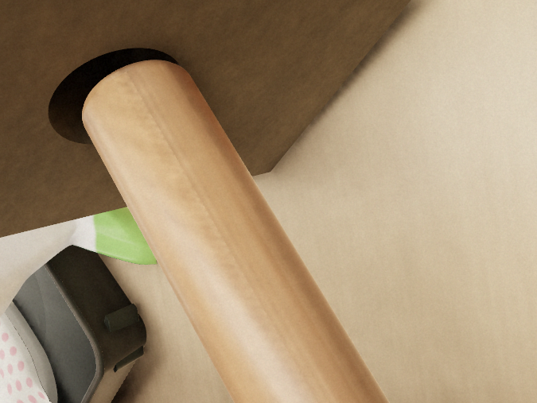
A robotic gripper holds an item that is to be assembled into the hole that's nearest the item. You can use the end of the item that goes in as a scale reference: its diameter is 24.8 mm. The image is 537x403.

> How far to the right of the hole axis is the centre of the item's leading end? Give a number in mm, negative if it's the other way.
+3.2
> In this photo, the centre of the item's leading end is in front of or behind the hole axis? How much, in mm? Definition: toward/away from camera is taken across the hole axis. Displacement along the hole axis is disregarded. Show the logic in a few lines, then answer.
Leading end at (136,97), hole at (121,100)
Gap along the axis ≈ 1.9 mm
Pushed straight in, it lands at (132,90)
Its miss has a component of 4.5 px toward the viewer
Scale that way ≈ 2.88 px/mm
Offset = 4.5 / 2.88 = 1.6 mm
=> in front, 1.6 mm
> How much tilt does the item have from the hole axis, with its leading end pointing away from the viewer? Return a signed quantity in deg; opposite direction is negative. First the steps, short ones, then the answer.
Leading end at (136,97)
50 mm back along its center line: (251,297)
If it were straight, that would be at (250,296)
The difference has a component of 0.7 px away from the viewer
At about 0.65 px/mm, that's 0.7 / 0.65 = 1.1 mm
Its rear end leans asin(1.1 / 50) = 1° that way, so its leading end points toward the viewer
=> -1
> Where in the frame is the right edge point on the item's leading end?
(186,73)
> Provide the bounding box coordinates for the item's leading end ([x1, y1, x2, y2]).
[78, 55, 187, 133]
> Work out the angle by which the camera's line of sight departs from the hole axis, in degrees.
55 deg
